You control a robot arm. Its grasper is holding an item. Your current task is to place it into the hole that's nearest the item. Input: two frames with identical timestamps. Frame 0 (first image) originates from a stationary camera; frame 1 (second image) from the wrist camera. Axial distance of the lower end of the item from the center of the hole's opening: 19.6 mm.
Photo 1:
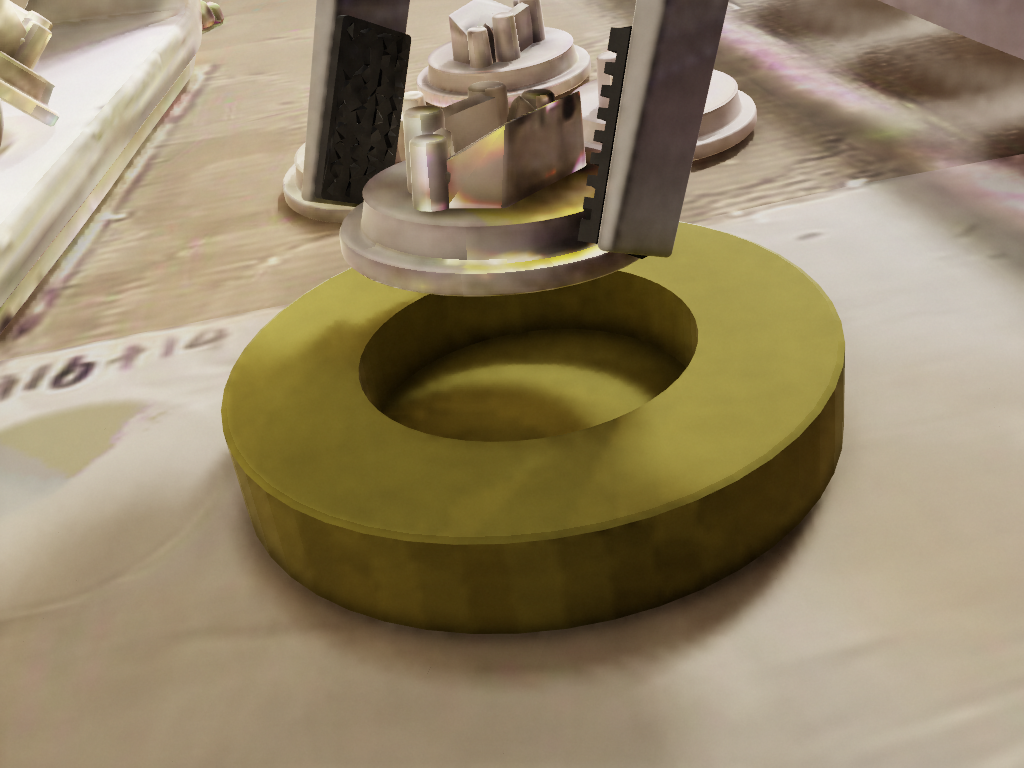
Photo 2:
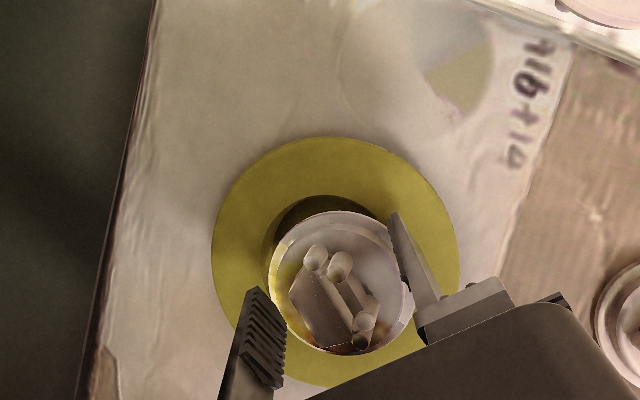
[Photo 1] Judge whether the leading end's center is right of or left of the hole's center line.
Left
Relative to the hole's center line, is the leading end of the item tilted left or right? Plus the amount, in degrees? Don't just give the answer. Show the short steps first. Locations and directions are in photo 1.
Leading end at (502, 235)
20 mm back along its center line: (495, 142)
If it were straight, that would be at (488, 145)
The difference has a component of 6.8 px right
At about 4.94 px/mm, that's 6.8 / 4.94 = 1.4 mm
Its rear end leans asin(1.4 / 20) = 4° that way, so its leading end points left
Answer: 4 degrees left
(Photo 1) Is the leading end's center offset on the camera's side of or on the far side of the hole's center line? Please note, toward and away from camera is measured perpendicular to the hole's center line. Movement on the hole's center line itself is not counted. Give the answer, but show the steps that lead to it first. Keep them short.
Photo 1: leading end at (502, 235), hole at (526, 343)
Photo 2: leading end at (341, 282), hole at (326, 265)
Let g be the gap along the axis, d the offset away from photo 1's camera, and s the offset to the right in photo 1
s ≈ -1.8 mm
In photo 1 it looks 23.2 mm out along the axis: 0.87 g + 0.5 d = 23.2
In photo 2 it looks 10.7 mm across the axis (down is positive): 0.91 d + 0.41 s = 10.7
Solving: g = 19.4 mm, d = 12.6 mm
Answer: Far side
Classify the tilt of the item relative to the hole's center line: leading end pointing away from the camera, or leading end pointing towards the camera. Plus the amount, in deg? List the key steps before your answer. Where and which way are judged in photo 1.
Leading end at (502, 235)
20 mm back along its center line: (495, 142)
If it were straight, that would be at (488, 145)
The difference has a component of 3.0 px away from the camera
At about 1.76 px/mm, that's 3.0 / 1.76 = 1.7 mm
Its rear end leans asin(1.7 / 20) = 5° that way, so its leading end points towards the camera
Answer: 5 degrees towards
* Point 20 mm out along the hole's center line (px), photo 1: (514, 258)
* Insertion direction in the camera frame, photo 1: [0.13, 0.84, 0.52]
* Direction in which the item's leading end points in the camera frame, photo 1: [0.07, 0.89, 0.45]
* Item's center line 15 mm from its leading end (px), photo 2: (336, 295)
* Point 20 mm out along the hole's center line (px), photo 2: (315, 275)
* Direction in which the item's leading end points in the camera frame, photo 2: [0.20, -0.18, 0.96]
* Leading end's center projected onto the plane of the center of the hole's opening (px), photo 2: (349, 272)
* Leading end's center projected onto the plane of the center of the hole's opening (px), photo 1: (514, 316)
